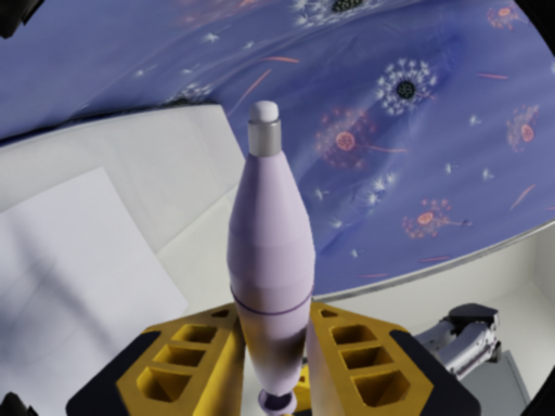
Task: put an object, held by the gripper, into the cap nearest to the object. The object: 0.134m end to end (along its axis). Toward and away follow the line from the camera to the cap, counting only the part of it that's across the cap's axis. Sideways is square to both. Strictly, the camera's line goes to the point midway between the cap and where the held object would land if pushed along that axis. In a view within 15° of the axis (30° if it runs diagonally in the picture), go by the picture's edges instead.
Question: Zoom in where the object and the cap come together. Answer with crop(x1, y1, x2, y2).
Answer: crop(180, 256, 340, 416)
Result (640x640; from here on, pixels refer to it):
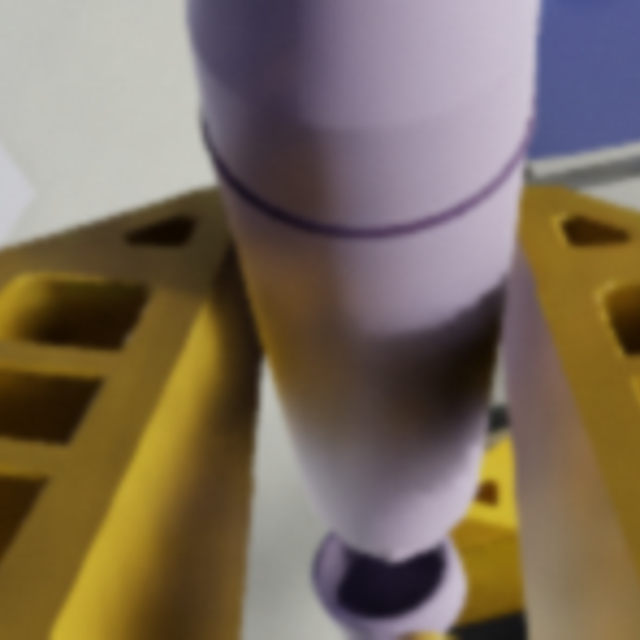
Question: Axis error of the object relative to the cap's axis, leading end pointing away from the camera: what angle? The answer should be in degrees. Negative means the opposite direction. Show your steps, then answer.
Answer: If it were straight, the object would be seen about 29° from end-on
It's seen about 17° from end-on
Its rear end leans 29 - 17 = 12° toward the camera, so its leading end points away from the camera
Answer: 12
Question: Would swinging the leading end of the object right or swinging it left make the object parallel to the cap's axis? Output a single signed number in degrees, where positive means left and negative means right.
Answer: -5
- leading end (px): (392, 506)
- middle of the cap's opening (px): (381, 564)
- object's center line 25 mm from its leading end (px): (388, 445)
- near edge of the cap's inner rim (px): (404, 614)
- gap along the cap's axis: 15.5 mm
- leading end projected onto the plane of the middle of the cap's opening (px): (411, 550)
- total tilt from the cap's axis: 14°
